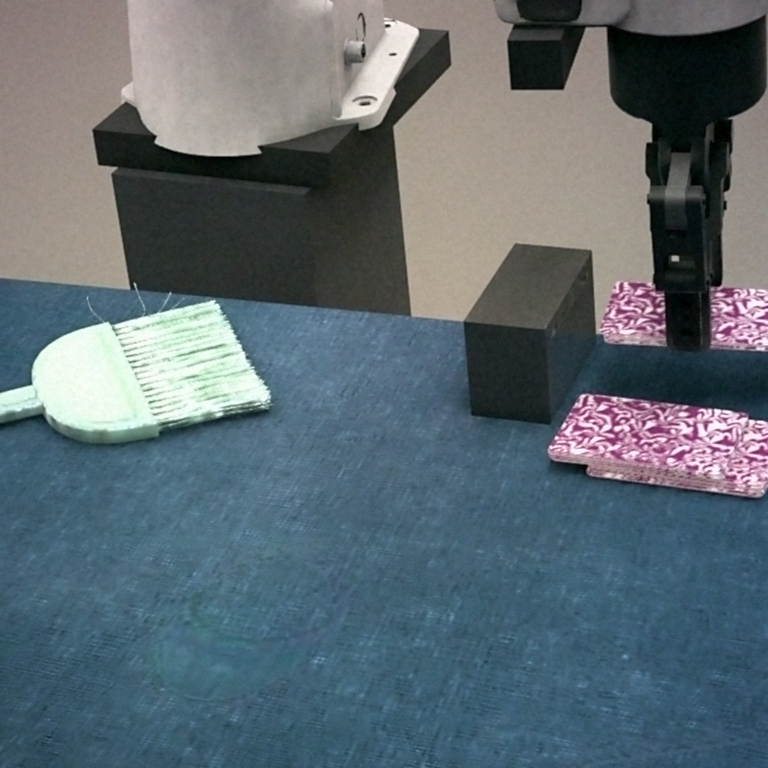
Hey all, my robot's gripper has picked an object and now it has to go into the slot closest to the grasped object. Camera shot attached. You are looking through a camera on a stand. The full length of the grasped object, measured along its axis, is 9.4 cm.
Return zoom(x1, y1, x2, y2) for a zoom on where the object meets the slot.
zoom(468, 170, 768, 470)
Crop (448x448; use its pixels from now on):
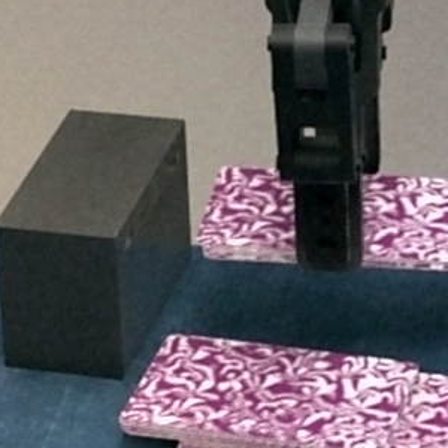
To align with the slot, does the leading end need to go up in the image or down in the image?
up
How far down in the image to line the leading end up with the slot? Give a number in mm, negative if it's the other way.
-2
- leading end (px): x=205, y=209
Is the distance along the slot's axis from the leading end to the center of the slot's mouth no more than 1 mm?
no
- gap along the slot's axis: 19 mm
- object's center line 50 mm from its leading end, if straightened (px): x=348, y=223
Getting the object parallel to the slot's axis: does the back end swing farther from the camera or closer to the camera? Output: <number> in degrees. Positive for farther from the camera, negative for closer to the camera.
-8
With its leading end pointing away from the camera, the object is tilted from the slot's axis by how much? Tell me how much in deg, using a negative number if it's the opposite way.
-8
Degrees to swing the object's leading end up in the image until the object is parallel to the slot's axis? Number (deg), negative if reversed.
+3
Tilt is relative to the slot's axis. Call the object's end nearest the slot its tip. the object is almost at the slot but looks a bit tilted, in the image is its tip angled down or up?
its tip is angled down.
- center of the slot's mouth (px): x=152, y=198
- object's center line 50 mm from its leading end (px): x=351, y=217
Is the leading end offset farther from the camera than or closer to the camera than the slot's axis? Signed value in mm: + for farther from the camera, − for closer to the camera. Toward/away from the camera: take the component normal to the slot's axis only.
+2
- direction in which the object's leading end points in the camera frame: [-0.98, -0.06, 0.21]
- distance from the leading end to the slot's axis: 3 mm
